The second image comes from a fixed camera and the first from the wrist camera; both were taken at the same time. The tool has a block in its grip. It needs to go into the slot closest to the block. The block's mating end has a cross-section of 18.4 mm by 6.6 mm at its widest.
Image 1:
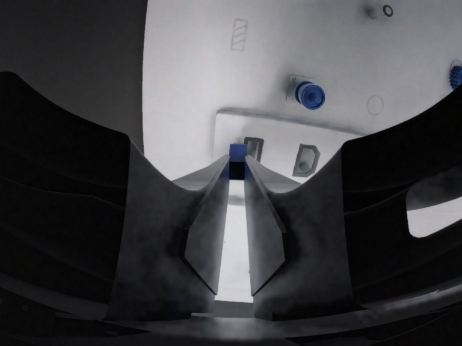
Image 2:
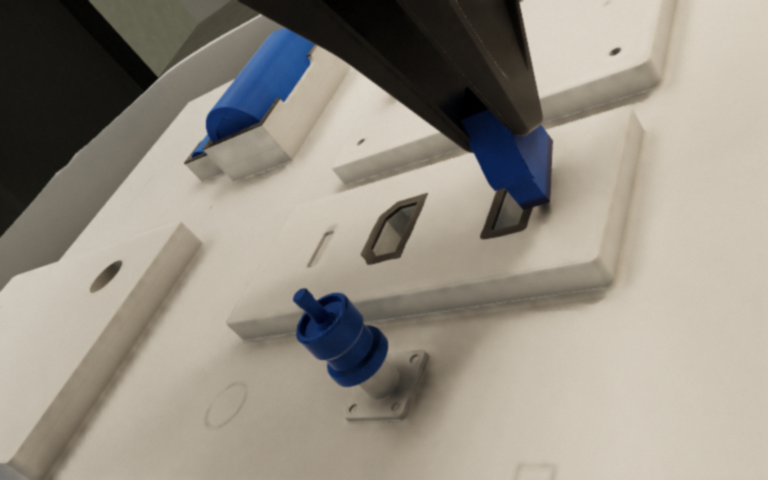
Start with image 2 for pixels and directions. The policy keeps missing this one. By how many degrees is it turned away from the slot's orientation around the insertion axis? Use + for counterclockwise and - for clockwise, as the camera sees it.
6°

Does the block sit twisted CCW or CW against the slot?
It sits twisted 6° CCW.

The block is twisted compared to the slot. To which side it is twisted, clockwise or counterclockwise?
Counterclockwise

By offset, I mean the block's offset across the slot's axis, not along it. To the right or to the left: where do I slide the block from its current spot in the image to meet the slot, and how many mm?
To the left, 7.4 mm

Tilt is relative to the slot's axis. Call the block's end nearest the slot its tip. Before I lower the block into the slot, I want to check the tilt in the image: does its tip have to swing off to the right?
No

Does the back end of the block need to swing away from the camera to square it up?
Yes

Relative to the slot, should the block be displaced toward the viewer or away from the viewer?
Away from the viewer

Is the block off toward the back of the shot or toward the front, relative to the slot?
Toward the front
